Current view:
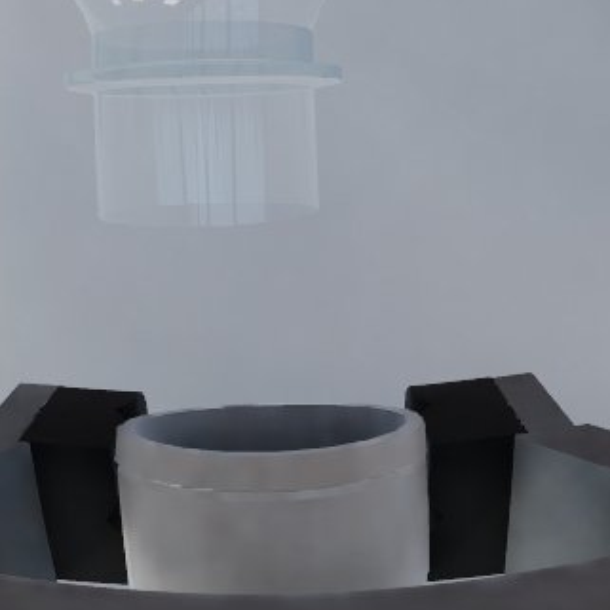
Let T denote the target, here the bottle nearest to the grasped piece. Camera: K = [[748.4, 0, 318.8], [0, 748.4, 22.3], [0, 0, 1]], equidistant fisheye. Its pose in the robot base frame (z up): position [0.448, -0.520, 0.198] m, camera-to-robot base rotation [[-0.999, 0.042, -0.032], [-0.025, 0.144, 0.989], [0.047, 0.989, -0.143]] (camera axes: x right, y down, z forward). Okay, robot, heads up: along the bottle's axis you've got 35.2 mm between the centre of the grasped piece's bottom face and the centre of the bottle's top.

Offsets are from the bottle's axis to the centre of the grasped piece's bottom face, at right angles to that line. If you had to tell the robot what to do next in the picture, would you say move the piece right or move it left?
I'd say move it left.
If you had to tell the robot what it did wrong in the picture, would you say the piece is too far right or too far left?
I'd say it's too far right.
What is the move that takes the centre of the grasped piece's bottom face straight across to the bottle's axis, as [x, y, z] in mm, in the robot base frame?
[6.8, 15.5, 0.0]
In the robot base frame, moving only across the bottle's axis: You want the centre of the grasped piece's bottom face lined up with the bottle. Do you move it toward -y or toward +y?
+y
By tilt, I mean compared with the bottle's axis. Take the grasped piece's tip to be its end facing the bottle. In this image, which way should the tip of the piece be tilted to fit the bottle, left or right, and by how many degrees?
Left, 2 degrees
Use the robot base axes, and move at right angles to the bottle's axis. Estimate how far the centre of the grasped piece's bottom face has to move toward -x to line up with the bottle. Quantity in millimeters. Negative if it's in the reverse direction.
-6.8
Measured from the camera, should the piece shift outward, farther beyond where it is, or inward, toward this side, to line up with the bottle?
Outward
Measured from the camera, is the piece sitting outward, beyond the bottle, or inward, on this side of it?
Inward
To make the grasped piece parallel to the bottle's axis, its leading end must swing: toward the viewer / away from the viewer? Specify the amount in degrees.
Toward, 12°
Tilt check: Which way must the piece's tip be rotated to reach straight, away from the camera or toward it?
The tip must be rotated 12° toward the camera.
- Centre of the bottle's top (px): (203, 91)
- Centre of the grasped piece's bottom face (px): (270, 424)
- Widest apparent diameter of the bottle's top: 276 px
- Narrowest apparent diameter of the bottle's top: 17 px
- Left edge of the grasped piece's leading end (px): (116, 425)
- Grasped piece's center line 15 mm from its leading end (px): (277, 558)
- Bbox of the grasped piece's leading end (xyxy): [115, 402, 426, 456]
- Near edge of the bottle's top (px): (198, 81)
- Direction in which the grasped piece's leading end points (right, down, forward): [-0.05, -0.94, 0.35]
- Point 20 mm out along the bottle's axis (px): (211, 258)
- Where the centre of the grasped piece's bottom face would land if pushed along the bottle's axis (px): (252, 80)
